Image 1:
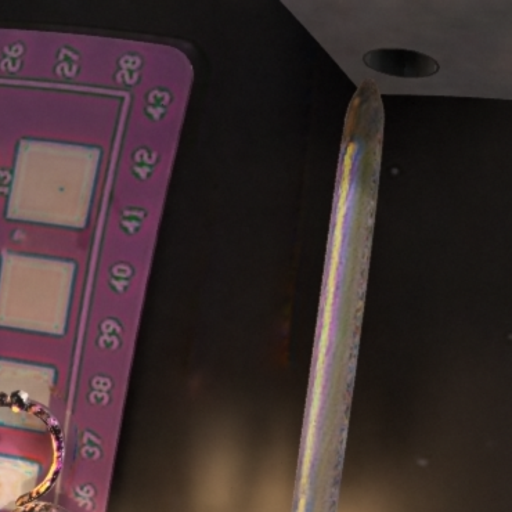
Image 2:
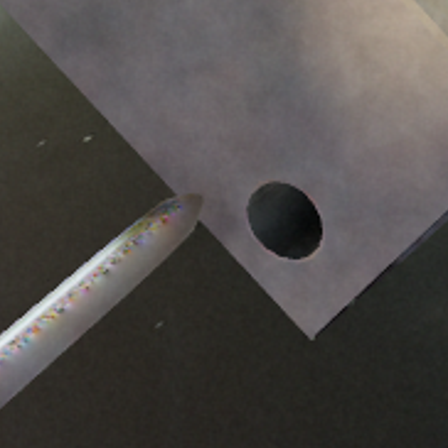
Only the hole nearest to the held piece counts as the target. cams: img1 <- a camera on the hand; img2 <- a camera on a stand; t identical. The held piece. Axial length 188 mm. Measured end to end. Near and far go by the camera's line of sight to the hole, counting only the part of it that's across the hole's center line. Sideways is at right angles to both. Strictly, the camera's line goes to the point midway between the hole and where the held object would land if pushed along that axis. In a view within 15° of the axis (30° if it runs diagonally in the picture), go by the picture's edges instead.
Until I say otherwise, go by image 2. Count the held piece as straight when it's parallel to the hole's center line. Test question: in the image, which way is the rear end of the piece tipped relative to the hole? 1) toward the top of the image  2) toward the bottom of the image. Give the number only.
2

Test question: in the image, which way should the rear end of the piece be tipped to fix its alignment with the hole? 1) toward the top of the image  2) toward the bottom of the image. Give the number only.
1

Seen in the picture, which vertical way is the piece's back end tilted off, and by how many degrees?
Down, 2°

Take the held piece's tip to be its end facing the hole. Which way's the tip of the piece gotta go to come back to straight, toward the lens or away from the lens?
Away

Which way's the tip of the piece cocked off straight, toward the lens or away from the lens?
Toward

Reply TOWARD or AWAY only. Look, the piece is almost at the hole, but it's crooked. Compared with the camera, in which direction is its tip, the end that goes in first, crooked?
TOWARD

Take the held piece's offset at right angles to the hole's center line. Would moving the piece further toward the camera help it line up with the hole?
Yes

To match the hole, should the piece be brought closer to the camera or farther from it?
Closer

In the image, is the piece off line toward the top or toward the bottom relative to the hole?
Toward the top

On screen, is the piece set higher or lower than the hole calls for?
higher

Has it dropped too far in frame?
No
